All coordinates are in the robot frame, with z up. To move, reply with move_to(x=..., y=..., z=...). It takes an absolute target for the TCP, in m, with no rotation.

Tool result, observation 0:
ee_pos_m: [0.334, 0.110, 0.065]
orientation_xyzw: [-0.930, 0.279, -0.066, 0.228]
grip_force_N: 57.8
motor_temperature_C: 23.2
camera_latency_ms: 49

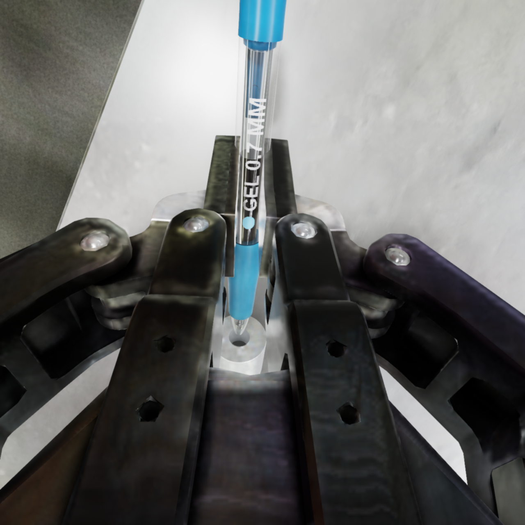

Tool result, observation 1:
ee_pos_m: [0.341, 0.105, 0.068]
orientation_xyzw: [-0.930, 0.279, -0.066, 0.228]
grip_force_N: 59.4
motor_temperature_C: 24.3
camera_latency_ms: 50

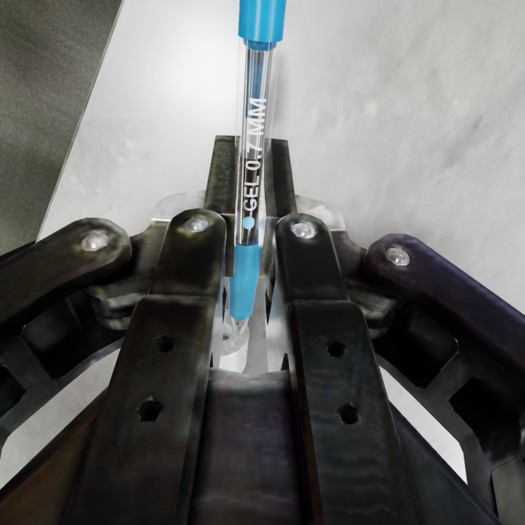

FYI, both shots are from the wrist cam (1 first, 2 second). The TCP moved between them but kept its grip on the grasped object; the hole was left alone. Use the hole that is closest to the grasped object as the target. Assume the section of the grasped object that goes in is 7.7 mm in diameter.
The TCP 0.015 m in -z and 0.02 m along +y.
move_to(x=0.341, y=0.125, z=0.053)

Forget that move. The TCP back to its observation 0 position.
move_to(x=0.334, y=0.110, z=0.065)

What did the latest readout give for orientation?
[-0.930, 0.279, -0.066, 0.228]
